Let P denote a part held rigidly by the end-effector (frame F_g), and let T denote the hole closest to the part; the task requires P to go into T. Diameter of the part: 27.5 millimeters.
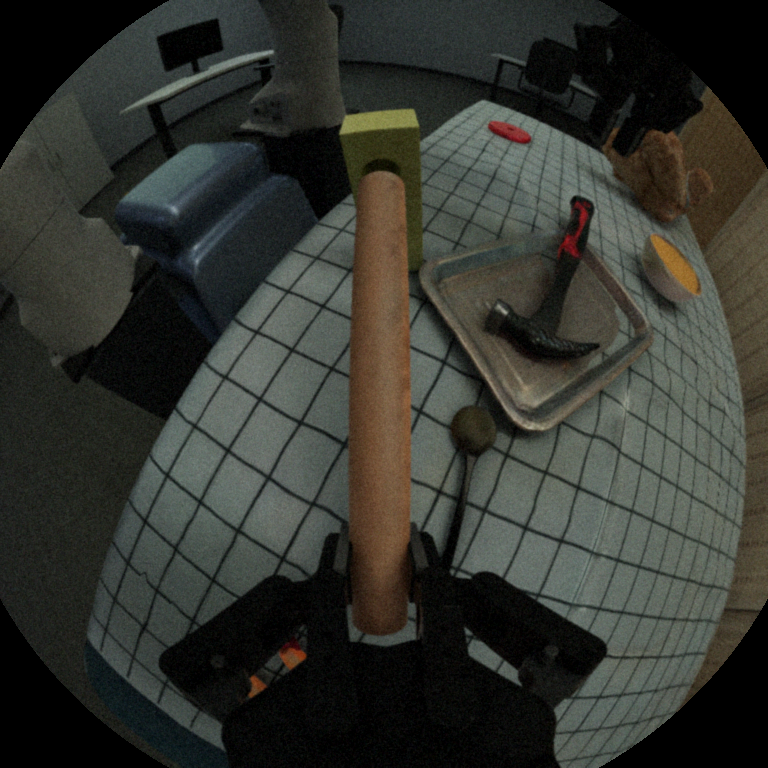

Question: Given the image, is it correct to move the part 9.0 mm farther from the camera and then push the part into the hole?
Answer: Not yet. Swing the part's back end 13° closer to the camera, pivoting on its leading end. Then make that move, and slide it straight in.
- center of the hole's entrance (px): (381, 176)
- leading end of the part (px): (381, 186)
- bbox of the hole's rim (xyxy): [360, 158, 402, 193]
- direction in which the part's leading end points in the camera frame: [0.00, -0.99, 0.15]
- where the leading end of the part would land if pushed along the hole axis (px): (381, 165)
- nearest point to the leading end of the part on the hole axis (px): (381, 198)
